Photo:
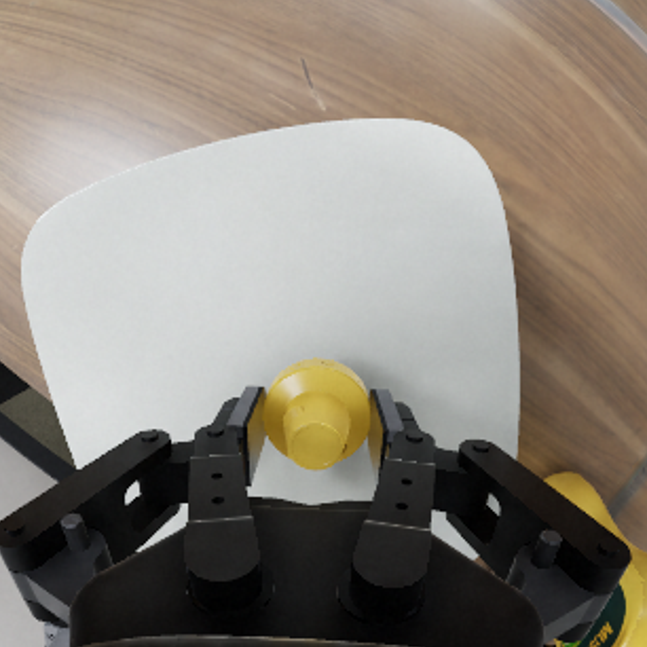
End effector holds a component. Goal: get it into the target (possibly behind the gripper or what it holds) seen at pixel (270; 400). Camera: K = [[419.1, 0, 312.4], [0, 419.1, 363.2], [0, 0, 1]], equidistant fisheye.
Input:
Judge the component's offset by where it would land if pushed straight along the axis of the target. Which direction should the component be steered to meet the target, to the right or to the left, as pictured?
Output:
It should be steered to the left.
